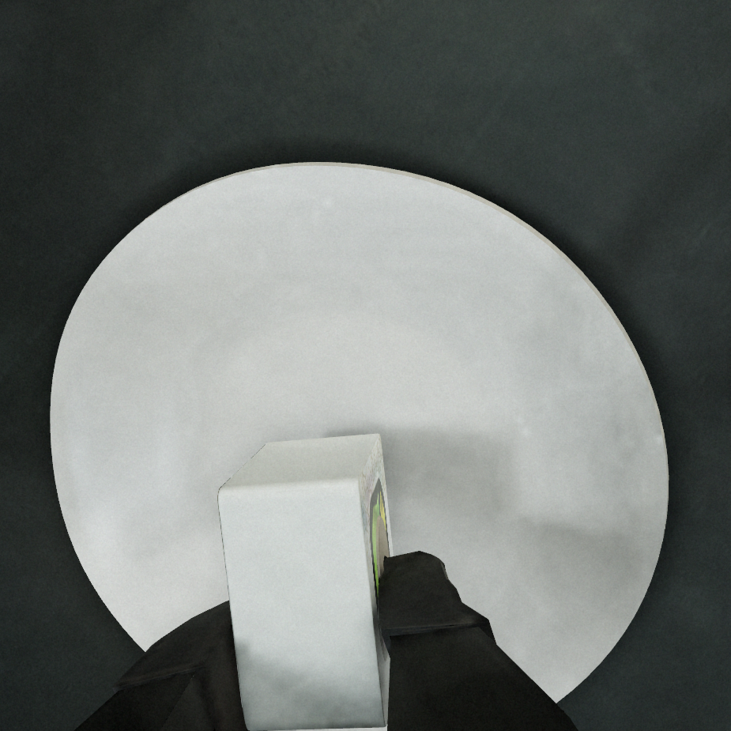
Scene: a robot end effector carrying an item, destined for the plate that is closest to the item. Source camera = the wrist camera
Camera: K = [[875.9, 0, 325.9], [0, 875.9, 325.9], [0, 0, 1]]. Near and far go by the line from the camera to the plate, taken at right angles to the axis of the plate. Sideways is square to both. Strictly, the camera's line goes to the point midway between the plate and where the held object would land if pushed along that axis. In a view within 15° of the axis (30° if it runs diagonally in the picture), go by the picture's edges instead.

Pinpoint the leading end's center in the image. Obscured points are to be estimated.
(334, 534)
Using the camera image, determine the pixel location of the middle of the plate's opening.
(329, 480)
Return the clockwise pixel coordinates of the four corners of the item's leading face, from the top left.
(268, 440), (380, 431), (401, 628), (290, 633)
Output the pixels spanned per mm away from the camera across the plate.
4.6
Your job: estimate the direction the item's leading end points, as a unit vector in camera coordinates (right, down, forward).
[0.15, -0.07, 0.99]
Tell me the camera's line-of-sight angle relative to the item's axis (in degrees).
19
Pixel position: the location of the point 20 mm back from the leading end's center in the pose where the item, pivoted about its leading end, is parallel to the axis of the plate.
(306, 589)
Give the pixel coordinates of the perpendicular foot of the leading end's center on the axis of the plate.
(322, 492)
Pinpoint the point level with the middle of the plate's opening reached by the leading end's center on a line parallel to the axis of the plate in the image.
(341, 521)
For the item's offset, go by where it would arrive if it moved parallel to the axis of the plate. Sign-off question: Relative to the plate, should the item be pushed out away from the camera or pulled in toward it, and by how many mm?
In toward the camera, 6.5 mm
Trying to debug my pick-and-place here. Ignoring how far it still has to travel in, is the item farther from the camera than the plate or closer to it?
Farther
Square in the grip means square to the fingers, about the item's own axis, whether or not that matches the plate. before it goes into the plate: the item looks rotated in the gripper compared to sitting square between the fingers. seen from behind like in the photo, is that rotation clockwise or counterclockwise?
clockwise
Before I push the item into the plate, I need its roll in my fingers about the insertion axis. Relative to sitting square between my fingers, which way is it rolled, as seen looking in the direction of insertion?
Clockwise
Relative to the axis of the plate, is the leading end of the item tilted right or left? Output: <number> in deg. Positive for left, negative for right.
+1
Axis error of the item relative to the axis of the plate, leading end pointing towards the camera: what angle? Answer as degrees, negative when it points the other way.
-11
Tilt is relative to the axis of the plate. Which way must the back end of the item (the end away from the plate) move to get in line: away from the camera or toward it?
Away from the camera
